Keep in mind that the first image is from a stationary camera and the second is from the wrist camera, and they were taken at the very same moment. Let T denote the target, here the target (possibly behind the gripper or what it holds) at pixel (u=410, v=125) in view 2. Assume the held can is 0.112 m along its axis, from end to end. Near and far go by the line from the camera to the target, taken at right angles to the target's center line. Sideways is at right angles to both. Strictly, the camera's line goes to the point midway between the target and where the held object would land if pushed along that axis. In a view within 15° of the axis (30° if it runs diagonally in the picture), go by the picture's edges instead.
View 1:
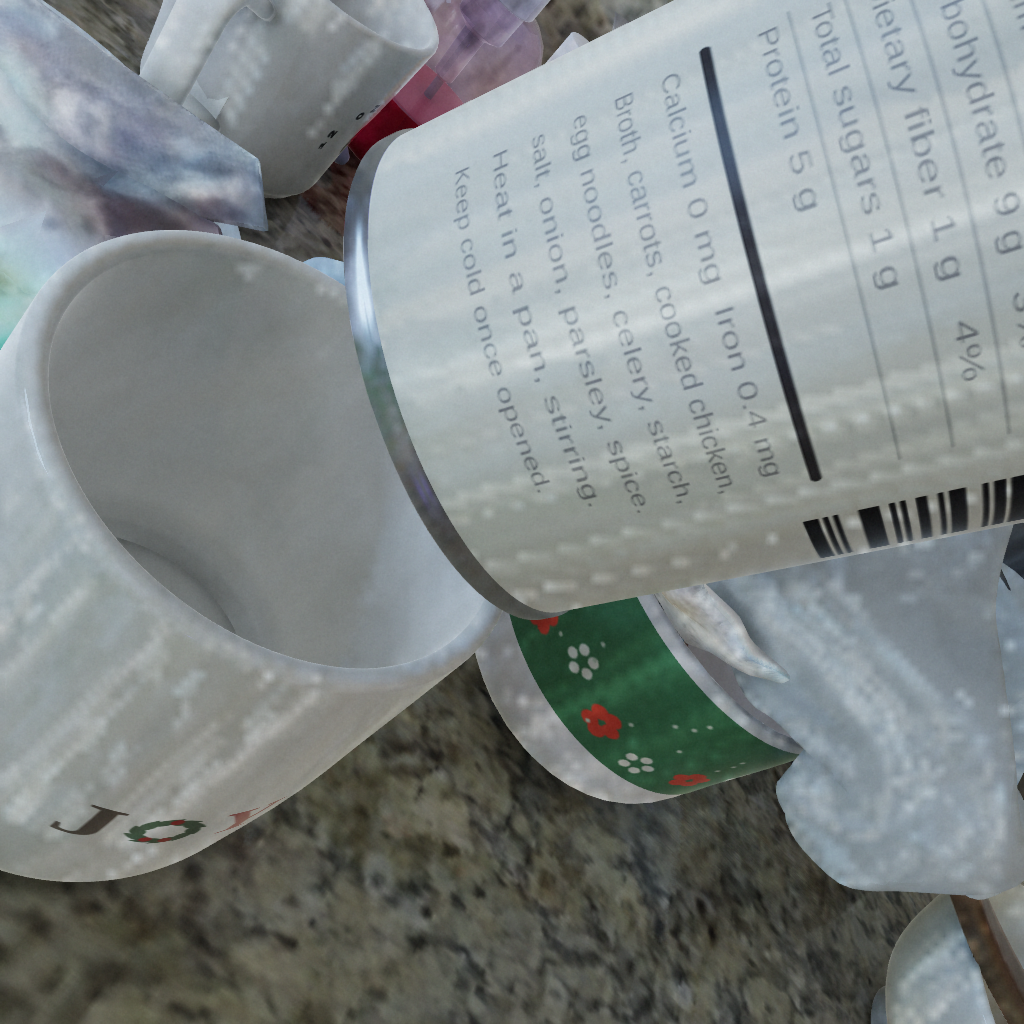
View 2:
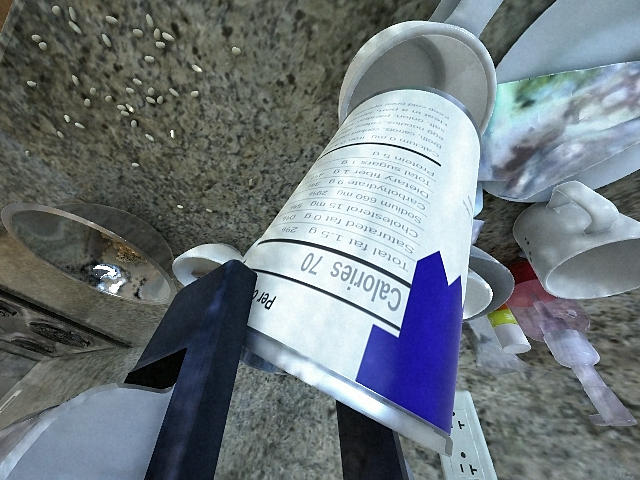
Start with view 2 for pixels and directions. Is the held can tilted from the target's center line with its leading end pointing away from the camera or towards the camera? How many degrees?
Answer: Towards, 1 deg

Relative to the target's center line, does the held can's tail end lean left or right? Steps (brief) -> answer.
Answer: Leading end at (398, 161)
50 mm back along its center line: (371, 228)
If it were straight, that would be at (416, 213)
The difference has a component of 48.1 px left
At about 2.48 px/mm, that's 48.1 / 2.48 = 19.4 mm
Its tail end leans asin(19.4 / 50) = 23° that way, so its leading end points right
Final answer: Left

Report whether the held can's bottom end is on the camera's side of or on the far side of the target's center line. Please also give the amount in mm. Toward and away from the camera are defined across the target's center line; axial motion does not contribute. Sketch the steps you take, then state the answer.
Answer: View 2: leading end at (398, 161), target at (410, 125)
View 1: leading end at (493, 381), target at (318, 437)
Let g be the gap along the axis, d the offset away from view 2's camera, and s the offset to the right in view 2
s ≈ -13.8 mm
In view 2 it looks 11.7 mm out along the axis: 0.33 g + 0.94 d + 0.12 s = 11.7
In view 1 it looks 24.7 mm out along the axis: 0.76 g + 0.65 d - 0.04 s = 24.7
Solving: g = 28.0 mm, d = 4.4 mm
Final answer: Far side, 4.4 mm
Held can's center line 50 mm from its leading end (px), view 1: (828, 271)
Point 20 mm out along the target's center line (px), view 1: (386, 365)
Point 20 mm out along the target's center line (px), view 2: (417, 135)
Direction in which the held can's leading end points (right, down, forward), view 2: [0.42, -0.77, 0.48]
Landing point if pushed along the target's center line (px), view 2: (392, 144)
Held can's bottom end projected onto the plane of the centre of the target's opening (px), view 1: (390, 476)

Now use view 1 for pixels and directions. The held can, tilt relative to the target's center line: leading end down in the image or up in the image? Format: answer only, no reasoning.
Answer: Up
